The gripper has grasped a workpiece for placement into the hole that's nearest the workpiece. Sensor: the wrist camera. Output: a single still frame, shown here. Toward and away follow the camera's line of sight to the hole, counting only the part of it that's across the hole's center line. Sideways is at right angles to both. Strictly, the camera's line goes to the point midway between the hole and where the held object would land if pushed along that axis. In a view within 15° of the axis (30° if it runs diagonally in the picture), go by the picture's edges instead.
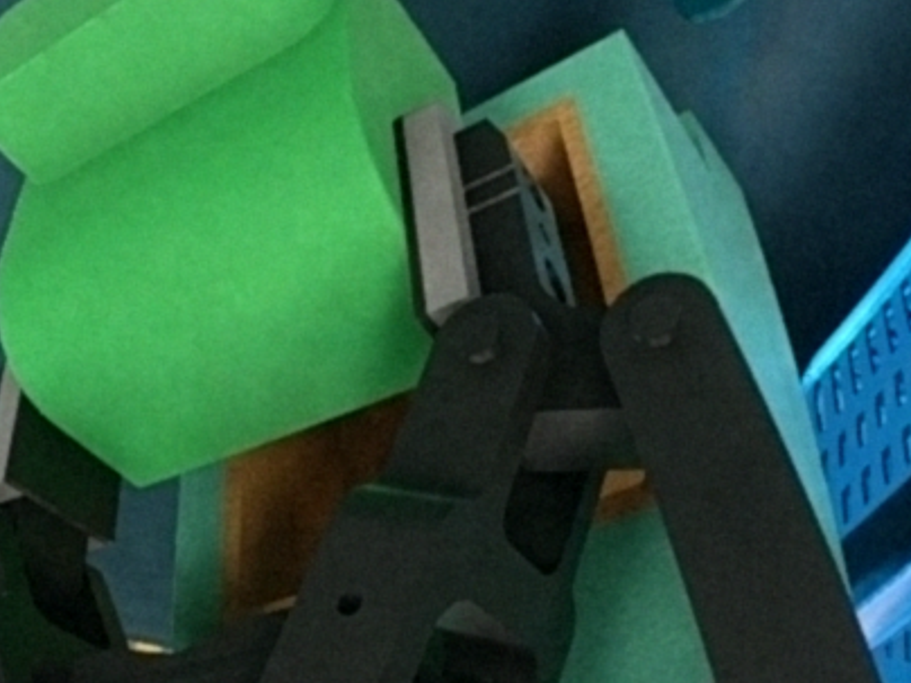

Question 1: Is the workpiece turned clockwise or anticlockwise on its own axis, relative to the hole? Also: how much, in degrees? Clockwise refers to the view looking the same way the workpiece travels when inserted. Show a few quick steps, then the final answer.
Across its leading end, its midline runs from (158, 341) to (474, 197)
Matched to the hole, that would run from (158, 337) to (475, 201)
So it's rolled about 1° anticlockwise
=> 1 degree anticlockwise
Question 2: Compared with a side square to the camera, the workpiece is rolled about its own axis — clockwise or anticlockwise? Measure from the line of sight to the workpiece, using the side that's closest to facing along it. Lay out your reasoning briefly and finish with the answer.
Across its leading end, its midline runs from (158, 341) to (474, 197)
Square to the camera, that would run from (166, 401) to (443, 146)
So it's rolled about 29° clockwise
=> clockwise
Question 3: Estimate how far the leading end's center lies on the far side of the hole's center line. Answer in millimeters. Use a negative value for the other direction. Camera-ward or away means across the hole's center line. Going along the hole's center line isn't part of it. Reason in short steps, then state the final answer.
Leading end at (305, 274), hole at (407, 360)
Gap along the axis ≈ 12.2 mm
Pushed straight in, it lands at (348, 310)
Its miss has a component of 77.5 px further from the camera
Scale that way ≈ 4.15 px/mm
Offset = 77.5 / 4.15 = 18.7 mm
=> 18.7
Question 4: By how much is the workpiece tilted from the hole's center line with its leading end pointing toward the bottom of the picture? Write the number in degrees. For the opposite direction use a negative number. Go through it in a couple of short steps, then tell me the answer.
Leading end at (305, 274)
50 mm back along its center line: (109, 63)
If it were straight, that would be at (87, 95)
The difference has a component of 38.8 px toward the top of the picture
At about 7.13 px/mm, that's 38.8 / 7.13 = 5.4 mm
Its rear end leans asin(5.4 / 50) = 6° that way, so its leading end points toward the bottom of the picture
=> 6
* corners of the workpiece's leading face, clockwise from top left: (175, 222), (454, 81), (498, 353), (136, 488)
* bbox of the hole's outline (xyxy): [238, 118, 646, 612]
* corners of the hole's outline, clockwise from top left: (246, 278), (557, 118), (646, 480), (238, 612)
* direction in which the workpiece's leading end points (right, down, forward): [0.58, 0.60, 0.55]
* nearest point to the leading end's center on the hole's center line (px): (364, 324)
